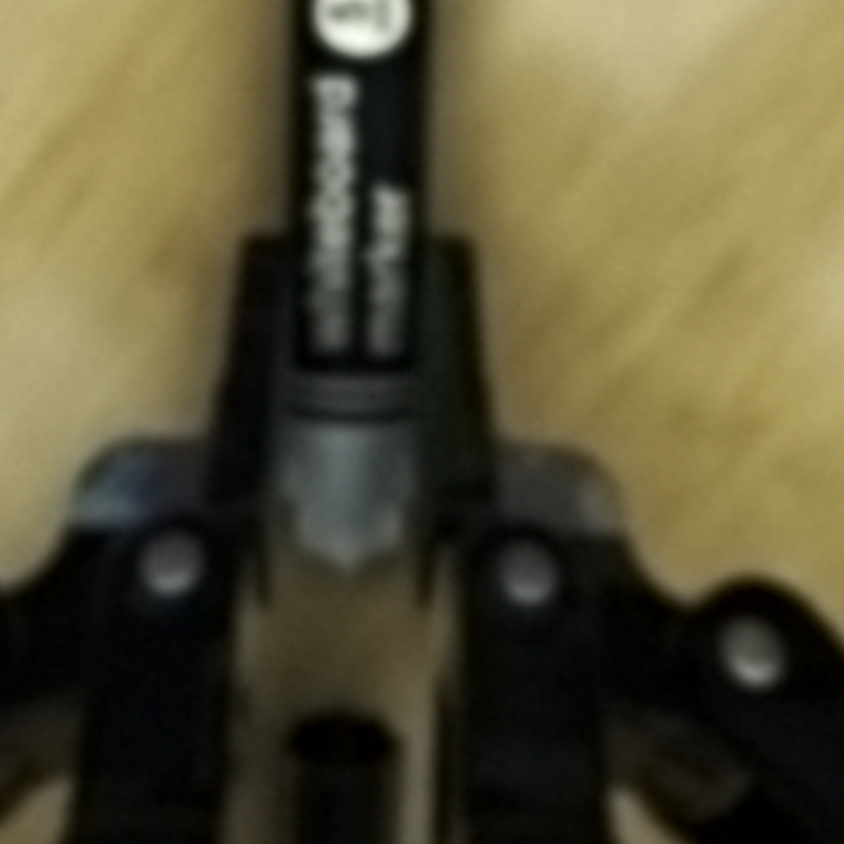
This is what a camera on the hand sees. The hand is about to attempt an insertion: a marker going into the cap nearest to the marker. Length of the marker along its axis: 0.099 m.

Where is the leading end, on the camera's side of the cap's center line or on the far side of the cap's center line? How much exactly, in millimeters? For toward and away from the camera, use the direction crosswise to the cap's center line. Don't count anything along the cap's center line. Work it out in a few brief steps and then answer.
Leading end at (346, 568), cap at (340, 741)
Gap along the axis ≈ 23.2 mm
Pushed straight in, it lands at (339, 748)
Its miss has a component of 6.9 px towards the camera
Scale that way ≈ 4.57 px/mm
Offset = 6.9 / 4.57 = 1.5 mm
So: camera's side, 1.5 mm
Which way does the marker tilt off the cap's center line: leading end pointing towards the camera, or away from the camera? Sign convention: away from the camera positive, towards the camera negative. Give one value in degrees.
1
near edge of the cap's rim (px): (338, 773)
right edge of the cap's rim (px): (392, 742)
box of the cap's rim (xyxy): [288, 712, 391, 772]
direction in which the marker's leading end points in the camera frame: [-0.03, 1.00, 0.03]
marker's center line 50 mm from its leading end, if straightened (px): (361, 178)
